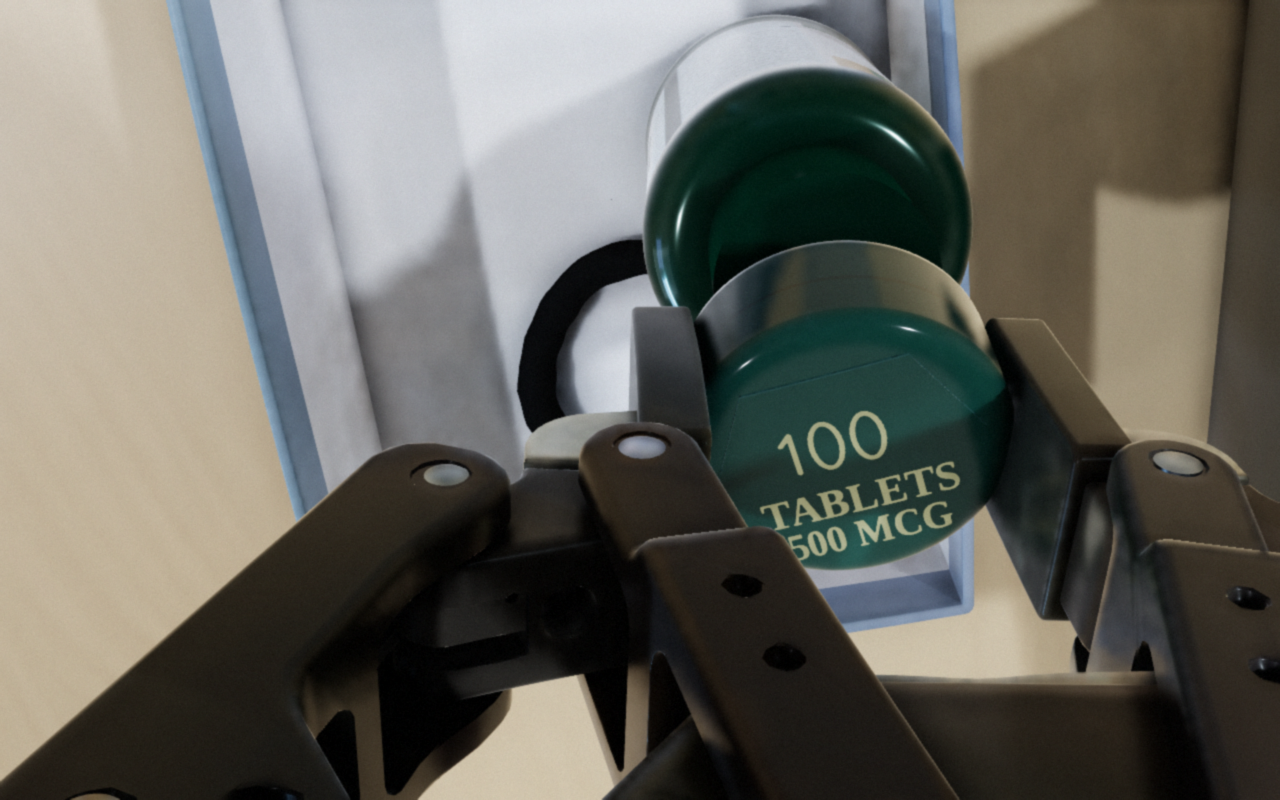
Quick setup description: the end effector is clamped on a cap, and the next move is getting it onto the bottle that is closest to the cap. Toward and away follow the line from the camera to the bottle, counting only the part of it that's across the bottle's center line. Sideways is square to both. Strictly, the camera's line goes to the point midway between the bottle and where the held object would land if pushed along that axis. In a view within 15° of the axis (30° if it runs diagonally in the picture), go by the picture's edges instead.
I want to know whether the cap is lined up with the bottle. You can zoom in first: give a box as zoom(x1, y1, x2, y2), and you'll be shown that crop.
zoom(610, 0, 1230, 620)
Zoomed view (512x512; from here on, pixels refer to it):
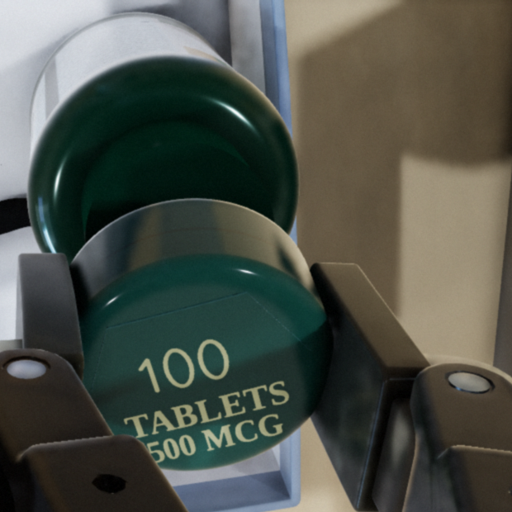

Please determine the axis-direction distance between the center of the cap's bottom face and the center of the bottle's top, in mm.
12 mm

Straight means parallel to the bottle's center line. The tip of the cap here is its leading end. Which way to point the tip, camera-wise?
Away from the camera.

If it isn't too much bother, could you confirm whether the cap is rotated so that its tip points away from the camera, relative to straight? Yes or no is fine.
No

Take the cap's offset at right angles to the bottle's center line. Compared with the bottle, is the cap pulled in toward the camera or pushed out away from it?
Pushed out

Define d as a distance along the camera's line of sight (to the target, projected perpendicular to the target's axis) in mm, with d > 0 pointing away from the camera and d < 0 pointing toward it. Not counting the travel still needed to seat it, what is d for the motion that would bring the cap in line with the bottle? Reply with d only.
-7

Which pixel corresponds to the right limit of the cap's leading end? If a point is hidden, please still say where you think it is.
[308, 267]

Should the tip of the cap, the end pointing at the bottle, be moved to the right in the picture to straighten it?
No

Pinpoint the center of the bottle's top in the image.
[179, 235]

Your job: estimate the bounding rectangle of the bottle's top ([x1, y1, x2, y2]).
[85, 142, 275, 323]

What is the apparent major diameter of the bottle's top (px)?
192 px

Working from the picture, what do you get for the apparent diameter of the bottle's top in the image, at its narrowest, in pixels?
178 px

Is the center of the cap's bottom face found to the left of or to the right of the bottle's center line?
Left

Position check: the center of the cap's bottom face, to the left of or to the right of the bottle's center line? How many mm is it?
Left, 3 mm

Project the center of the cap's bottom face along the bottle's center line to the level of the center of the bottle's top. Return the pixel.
[174, 280]

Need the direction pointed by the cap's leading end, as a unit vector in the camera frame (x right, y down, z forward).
[0.00, -0.60, 0.80]

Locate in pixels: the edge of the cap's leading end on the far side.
[220, 394]
